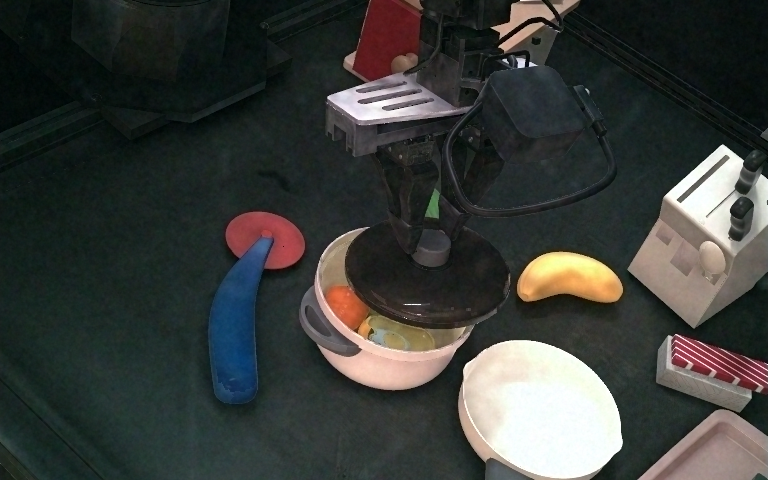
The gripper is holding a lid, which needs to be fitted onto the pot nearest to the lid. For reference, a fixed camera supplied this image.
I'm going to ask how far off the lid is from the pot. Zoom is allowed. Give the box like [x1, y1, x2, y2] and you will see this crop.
[260, 80, 610, 430]
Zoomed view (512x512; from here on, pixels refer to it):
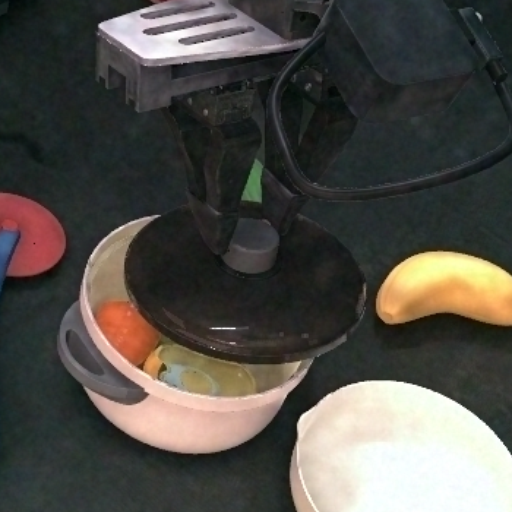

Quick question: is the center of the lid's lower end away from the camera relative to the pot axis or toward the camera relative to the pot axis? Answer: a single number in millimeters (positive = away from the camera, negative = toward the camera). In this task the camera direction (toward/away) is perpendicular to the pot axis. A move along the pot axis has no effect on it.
5.8

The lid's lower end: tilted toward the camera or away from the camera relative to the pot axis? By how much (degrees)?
toward, 5 degrees

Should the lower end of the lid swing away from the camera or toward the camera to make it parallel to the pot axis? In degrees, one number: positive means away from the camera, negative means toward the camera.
5

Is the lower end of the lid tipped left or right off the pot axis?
right

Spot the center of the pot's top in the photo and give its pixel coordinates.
(204, 301)

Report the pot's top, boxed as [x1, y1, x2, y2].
[84, 213, 320, 399]

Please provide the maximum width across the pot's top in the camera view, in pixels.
245 px

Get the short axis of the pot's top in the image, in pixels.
174 px

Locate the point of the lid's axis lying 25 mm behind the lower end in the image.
(251, 242)

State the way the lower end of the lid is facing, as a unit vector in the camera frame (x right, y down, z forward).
[-0.11, 0.79, 0.60]

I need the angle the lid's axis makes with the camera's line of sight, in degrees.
52 degrees

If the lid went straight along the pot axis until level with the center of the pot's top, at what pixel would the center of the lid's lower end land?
(236, 304)
